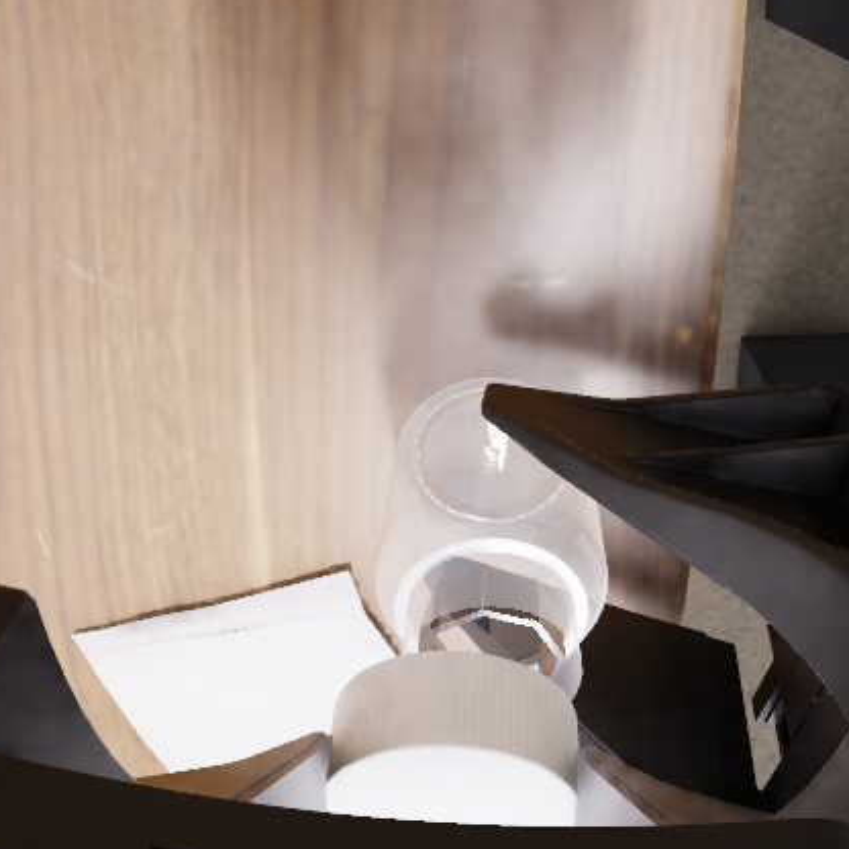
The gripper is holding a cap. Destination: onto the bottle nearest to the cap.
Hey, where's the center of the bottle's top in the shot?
(490, 664)
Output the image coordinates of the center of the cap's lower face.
(455, 724)
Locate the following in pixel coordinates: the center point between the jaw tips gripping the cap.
(446, 763)
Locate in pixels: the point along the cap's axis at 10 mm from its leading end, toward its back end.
(452, 775)
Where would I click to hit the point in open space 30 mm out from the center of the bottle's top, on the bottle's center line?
(488, 785)
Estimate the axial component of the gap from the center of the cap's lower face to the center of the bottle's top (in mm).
25
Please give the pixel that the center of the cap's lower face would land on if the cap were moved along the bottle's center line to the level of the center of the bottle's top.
(460, 625)
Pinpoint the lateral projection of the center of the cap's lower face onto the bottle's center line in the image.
(489, 763)
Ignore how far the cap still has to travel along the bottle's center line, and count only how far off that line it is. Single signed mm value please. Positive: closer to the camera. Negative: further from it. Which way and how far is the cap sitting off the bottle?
9
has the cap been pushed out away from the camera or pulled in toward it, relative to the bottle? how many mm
pulled in toward the camera, 9 mm
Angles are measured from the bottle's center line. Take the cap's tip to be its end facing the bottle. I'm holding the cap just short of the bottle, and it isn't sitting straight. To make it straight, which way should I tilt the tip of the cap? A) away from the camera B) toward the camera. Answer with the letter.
A
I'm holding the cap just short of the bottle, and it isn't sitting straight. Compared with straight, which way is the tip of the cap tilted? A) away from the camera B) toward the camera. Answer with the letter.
B
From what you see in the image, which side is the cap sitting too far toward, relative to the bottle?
The left
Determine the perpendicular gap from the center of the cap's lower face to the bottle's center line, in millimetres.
11
